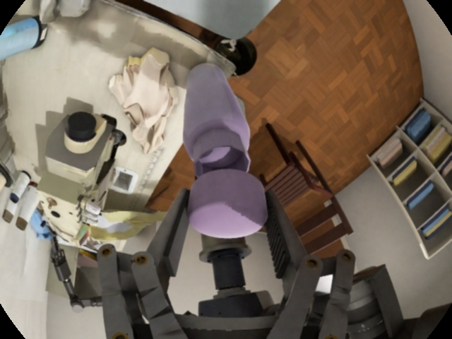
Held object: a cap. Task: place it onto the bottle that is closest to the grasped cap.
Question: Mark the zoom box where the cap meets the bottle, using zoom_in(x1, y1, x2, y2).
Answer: zoom_in(150, 110, 300, 260)
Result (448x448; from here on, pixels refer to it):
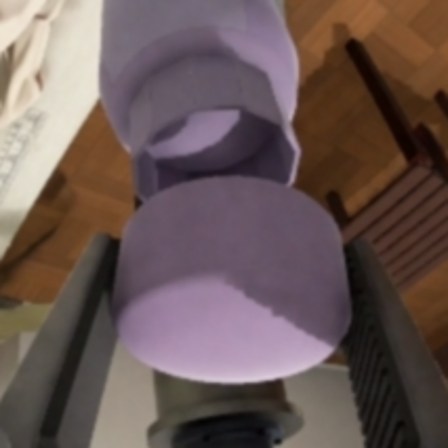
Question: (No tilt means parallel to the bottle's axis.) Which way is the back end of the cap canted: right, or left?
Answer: It's canted left.
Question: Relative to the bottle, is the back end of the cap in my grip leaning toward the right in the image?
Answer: No
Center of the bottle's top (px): (216, 172)
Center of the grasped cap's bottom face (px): (231, 248)
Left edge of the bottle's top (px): (132, 188)
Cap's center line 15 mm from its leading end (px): (231, 299)
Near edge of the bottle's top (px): (204, 106)
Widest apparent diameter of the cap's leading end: 216 px
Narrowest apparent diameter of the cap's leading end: 129 px
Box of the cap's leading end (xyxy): [123, 173, 339, 302]
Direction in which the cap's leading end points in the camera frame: [0.01, -0.73, 0.68]
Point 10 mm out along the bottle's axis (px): (221, 198)
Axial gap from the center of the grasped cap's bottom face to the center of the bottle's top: 27.0 mm
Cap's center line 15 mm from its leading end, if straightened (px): (240, 298)
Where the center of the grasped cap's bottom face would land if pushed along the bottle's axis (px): (216, 172)
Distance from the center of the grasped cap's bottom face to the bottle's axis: 0.3 mm
